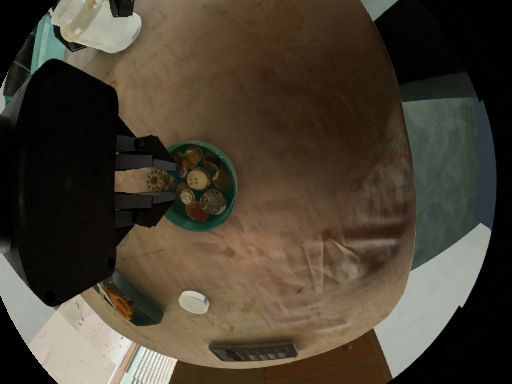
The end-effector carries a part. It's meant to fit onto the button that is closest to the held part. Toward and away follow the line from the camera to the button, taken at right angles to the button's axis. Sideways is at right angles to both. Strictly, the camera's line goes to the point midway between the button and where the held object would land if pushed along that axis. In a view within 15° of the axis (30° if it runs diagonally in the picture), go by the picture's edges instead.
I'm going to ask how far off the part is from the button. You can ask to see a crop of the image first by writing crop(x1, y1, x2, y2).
crop(110, 130, 210, 230)
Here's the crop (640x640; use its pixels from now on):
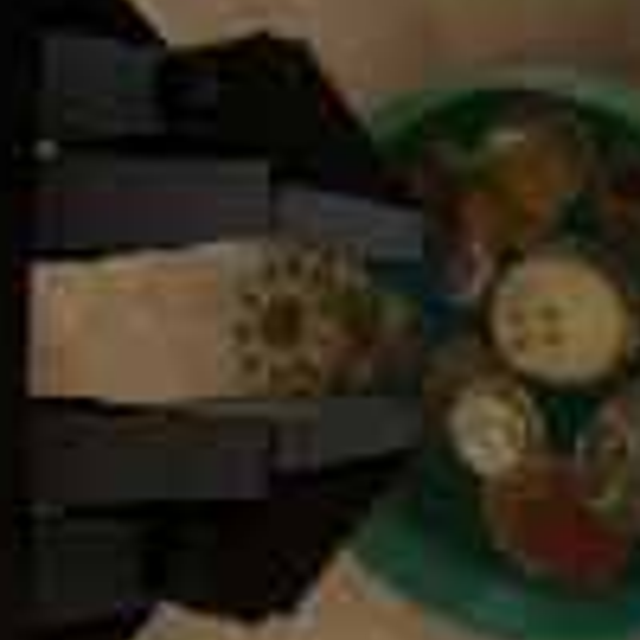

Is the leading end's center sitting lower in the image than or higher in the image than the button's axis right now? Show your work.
Leading end at [326, 328], button at [373, 334]
Gap along the axis ≈ 14.1 mm
Pushed straight on, it lands at [370, 303]
Its miss has a component of 27.8 px toward the top of the picture
Scale that way ≈ 6.39 px/mm
Offset = 27.8 / 6.39 = 4.4 mm
=> Higher

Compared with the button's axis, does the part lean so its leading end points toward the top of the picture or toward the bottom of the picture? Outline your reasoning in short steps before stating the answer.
Leading end at [326, 328]
10 mm back along its center line: [289, 328]
If it were straight, that would be at [291, 347]
The difference has a component of 17.9 px toward the top of the picture
At about 7.21 px/mm, that's 17.9 / 7.21 = 2.5 mm
Its tail end leans asin(2.5 / 10) = 14° that way, so its leading end points toward the bottom of the picture
=> Down

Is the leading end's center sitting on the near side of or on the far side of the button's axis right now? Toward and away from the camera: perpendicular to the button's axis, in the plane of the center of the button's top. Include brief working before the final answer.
Leading end at [326, 328], button at [373, 334]
Gap along the axis ≈ 14.1 mm
Pushed straight on, it lands at [370, 303]
Its miss has a component of 12.1 px to the near side
Scale that way ≈ 5.33 px/mm
Offset = 12.1 / 5.33 = 2.3 mm
=> Near side

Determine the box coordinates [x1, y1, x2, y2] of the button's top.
[325, 278, 422, 387]
